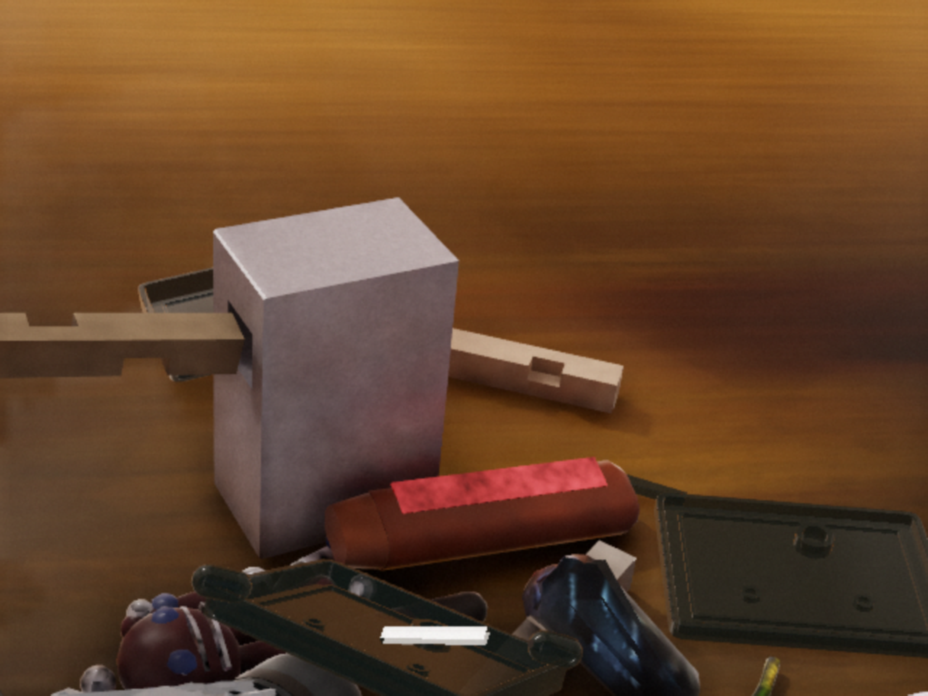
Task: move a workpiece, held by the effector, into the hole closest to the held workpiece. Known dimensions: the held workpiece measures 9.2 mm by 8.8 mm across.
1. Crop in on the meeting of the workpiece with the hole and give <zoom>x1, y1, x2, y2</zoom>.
<zoom>60, 190, 300, 430</zoom>
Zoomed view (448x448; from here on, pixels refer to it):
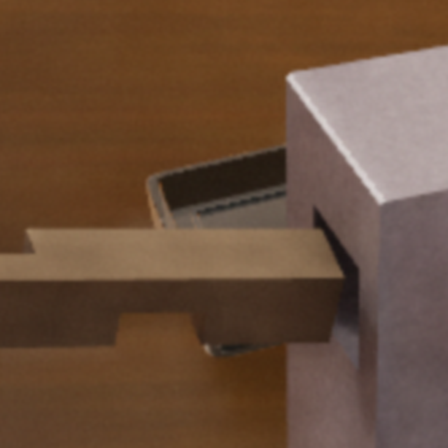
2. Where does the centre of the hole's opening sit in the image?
(335,287)
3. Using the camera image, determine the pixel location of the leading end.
(325,285)
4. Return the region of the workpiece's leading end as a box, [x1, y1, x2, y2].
[306, 229, 344, 342]
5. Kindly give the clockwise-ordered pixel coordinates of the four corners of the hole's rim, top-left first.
(313,204), (359,268), (358,370), (313,304)
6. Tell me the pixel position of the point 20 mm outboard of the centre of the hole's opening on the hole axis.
(162,323)
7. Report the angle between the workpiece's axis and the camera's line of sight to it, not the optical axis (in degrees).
71
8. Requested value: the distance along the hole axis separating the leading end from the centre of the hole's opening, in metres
0.002
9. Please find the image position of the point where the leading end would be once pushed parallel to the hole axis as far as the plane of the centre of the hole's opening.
(343,282)
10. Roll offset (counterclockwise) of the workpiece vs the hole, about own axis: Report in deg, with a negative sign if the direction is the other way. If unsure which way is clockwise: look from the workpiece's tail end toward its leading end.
-4
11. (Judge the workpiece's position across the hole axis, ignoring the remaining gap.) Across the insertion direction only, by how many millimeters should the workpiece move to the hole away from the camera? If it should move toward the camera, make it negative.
+3 mm
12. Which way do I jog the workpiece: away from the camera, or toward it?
away
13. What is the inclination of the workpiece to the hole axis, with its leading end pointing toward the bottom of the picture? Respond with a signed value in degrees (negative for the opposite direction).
+11
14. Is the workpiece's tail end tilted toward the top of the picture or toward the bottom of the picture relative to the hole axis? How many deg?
11° up
